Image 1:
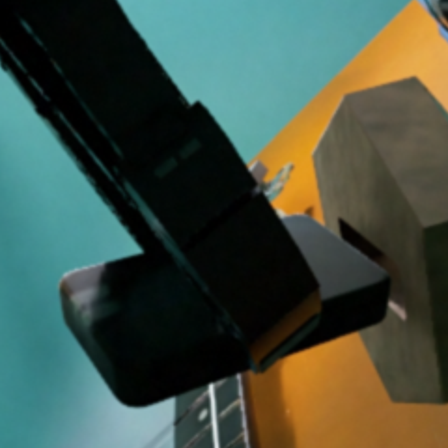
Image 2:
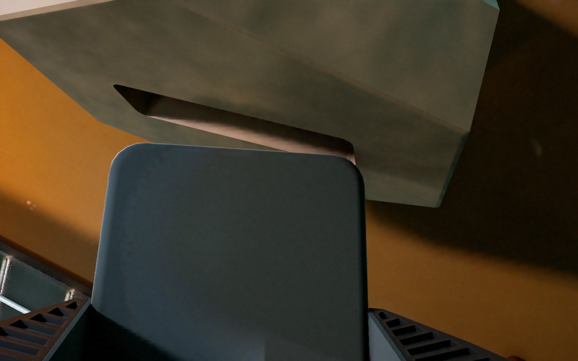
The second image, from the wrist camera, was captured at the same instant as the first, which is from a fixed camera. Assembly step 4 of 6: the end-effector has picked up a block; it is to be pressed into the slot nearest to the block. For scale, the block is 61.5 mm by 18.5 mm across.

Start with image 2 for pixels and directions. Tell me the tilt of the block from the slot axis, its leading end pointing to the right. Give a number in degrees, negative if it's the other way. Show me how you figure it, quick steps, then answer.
Leading end at (239, 160)
30 mm back along its center line: (233, 275)
If it were straight, that would be at (202, 273)
The difference has a component of 29.4 px to the right
At about 4.16 px/mm, that's 29.4 / 4.16 = 7.1 mm
Its tail end leans asin(7.1 / 30) = 14° that way, so its leading end points to the left
Answer: -14
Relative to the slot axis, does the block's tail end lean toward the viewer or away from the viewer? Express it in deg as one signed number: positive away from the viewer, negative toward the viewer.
-12
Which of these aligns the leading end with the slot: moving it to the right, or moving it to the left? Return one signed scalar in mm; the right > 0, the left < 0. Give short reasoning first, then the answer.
Leading end at (239, 160), slot at (235, 126)
Gap along the axis ≈ 10.5 mm
Pushed straight in, it lands at (252, 122)
Its miss has a component of 14.8 px to the right
Scale that way ≈ 3.8 px/mm
Offset = 14.8 / 3.8 = 3.9 mm
Answer: -3.9
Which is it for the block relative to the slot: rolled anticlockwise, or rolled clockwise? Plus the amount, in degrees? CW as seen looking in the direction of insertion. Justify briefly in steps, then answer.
Across its leading end, its midline runs from (130, 153) to (345, 167)
Matched to the slot, that would run from (135, 163) to (347, 157)
So it's rolled about 13° clockwise
Answer: clockwise, 13°
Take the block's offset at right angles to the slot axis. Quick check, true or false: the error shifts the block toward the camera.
True
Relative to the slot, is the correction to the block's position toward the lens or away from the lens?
Away from the lens
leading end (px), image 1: (347, 261)
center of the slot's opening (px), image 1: (369, 264)
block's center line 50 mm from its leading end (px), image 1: (234, 296)
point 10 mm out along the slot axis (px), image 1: (346, 271)
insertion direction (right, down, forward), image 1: [0.94, -0.29, 0.16]
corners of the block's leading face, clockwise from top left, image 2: (126, 137), (352, 152), (339, 180), (134, 167)
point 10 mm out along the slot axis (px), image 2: (223, 160)
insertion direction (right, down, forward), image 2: [0.29, -0.93, 0.22]
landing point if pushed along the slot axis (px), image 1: (372, 254)
